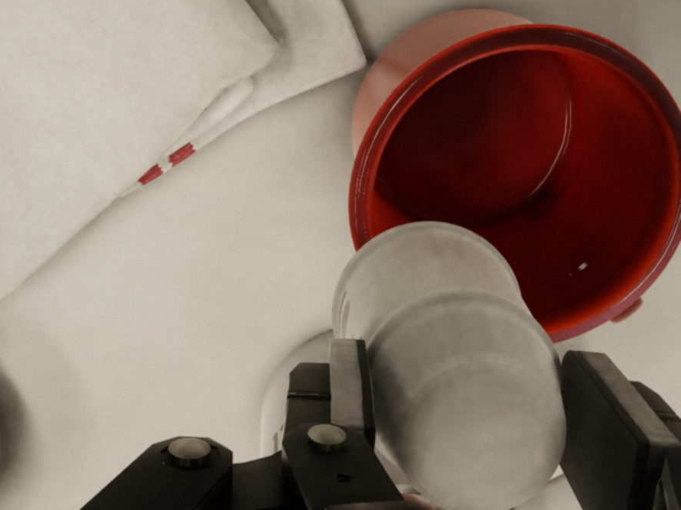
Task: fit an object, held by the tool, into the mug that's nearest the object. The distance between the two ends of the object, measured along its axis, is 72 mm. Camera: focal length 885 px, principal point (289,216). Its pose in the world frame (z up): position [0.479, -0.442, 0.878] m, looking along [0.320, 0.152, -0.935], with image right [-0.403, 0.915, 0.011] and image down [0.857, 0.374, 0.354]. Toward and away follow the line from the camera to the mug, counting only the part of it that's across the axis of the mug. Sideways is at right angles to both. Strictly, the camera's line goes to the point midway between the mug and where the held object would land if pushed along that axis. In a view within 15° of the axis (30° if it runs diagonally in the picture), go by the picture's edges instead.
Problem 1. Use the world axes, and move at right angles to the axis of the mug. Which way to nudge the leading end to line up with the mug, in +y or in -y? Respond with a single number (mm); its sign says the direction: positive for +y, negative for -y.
19
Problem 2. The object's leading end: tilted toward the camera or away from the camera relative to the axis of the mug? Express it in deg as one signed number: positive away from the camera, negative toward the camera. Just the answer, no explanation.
9
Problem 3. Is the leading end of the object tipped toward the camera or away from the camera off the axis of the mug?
away
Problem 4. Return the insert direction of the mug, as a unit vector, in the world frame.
[0.00, 0.00, -1.00]
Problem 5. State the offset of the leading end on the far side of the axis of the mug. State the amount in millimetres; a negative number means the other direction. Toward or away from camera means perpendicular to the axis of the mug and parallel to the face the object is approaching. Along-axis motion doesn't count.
2
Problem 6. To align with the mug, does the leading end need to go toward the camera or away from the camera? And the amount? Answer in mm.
2 mm toward
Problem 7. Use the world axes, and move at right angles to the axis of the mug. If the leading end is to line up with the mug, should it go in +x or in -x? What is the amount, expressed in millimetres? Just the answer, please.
28 mm -x
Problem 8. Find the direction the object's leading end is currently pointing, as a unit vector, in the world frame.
[0.14, 0.10, -0.99]
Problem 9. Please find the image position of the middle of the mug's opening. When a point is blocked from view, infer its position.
(520,200)
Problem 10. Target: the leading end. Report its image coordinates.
(425,312)
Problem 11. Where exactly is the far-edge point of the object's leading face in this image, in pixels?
(469,390)
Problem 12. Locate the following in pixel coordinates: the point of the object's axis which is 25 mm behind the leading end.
(441,347)
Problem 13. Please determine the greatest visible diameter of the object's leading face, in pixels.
189
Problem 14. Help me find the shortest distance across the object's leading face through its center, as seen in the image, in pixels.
179
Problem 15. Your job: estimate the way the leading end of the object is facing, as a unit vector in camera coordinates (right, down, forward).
[0.02, -0.19, 0.98]
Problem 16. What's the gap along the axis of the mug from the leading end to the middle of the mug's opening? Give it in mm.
29 mm
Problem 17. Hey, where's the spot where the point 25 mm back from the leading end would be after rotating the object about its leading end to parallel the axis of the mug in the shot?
(443,365)
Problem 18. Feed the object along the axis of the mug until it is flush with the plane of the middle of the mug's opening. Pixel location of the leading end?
(409,264)
